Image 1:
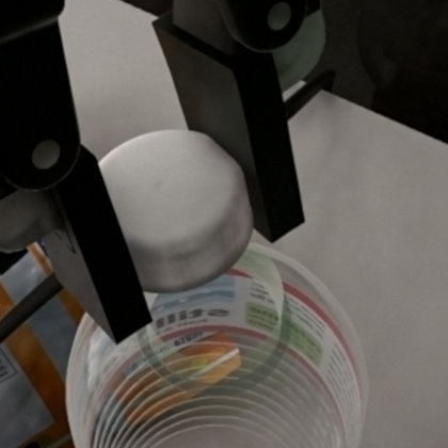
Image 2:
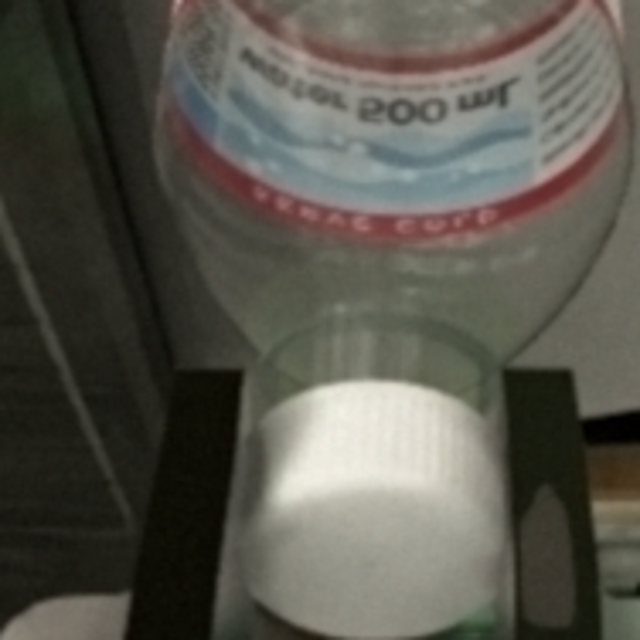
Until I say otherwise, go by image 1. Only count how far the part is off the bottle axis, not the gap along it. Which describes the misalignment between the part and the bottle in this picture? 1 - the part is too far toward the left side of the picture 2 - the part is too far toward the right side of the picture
1
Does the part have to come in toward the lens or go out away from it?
in
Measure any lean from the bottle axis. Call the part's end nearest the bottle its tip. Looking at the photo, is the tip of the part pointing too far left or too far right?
It's pointing too far right.
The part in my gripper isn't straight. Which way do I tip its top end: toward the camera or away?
Toward the camera.
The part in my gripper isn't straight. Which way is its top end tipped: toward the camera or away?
Away from the camera.
